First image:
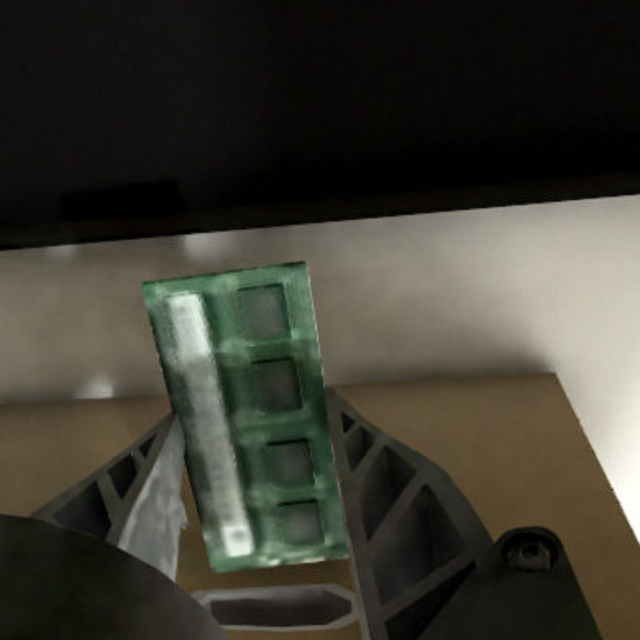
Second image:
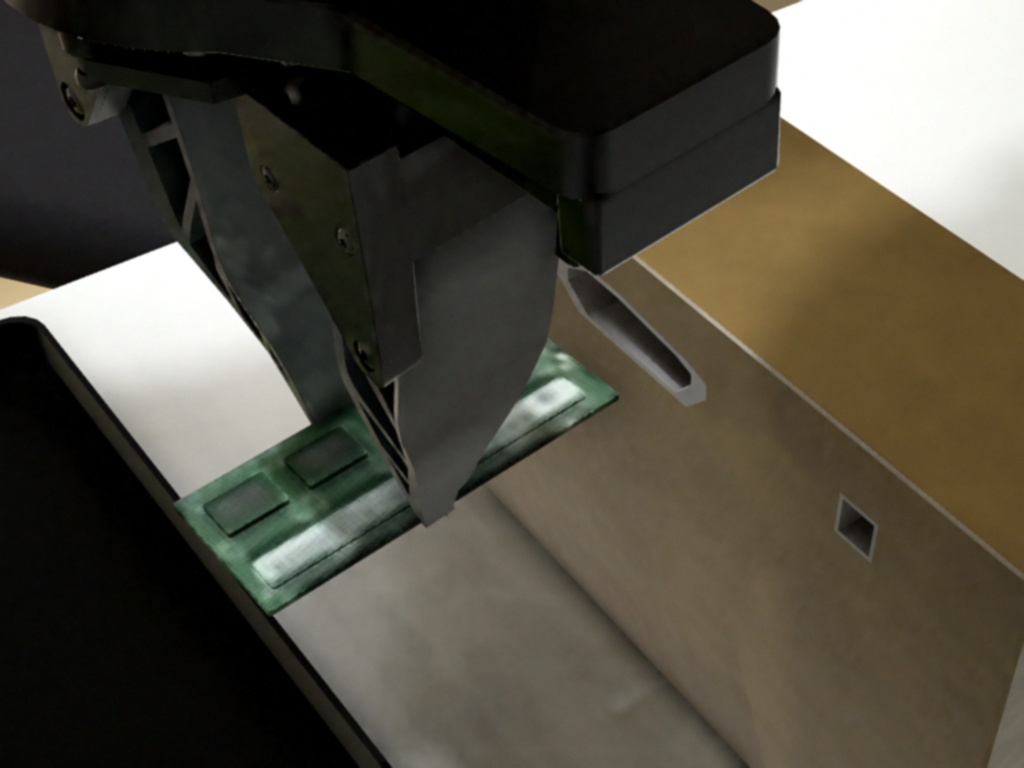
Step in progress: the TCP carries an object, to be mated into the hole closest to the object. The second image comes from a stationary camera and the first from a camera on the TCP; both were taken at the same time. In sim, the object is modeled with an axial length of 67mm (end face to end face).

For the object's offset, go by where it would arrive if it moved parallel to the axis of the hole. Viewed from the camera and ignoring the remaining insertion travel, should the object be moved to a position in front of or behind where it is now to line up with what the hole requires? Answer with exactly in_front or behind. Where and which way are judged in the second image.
in_front

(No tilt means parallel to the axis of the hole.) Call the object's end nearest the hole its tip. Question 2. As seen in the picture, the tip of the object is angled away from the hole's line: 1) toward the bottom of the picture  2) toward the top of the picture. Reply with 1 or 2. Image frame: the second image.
2

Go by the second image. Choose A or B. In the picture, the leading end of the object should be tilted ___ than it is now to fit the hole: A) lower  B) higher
A

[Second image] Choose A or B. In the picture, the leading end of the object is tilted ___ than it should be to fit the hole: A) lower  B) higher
B
